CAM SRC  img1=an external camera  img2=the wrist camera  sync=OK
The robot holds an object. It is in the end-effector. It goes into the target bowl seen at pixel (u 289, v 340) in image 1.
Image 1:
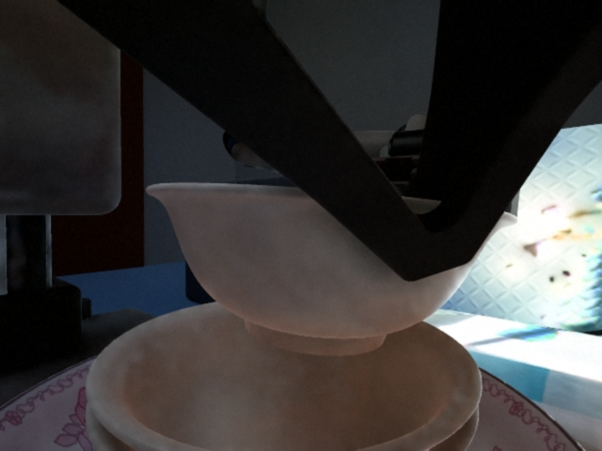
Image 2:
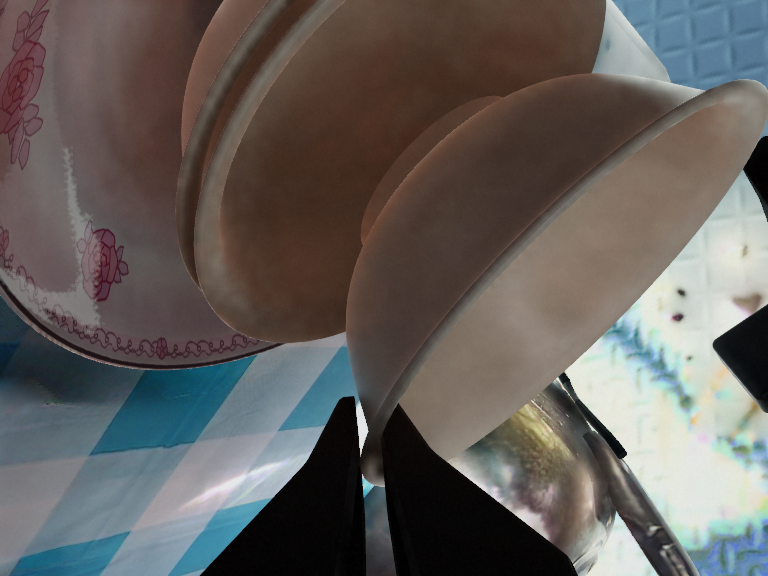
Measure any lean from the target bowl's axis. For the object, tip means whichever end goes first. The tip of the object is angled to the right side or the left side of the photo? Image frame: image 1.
It is angled to the left side.
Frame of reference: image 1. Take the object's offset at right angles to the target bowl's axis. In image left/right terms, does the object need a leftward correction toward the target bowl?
Yes
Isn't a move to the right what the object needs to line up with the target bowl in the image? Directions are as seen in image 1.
No
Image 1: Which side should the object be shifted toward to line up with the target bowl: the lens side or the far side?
the lens side
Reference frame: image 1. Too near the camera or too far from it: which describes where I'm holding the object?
Too far from it.
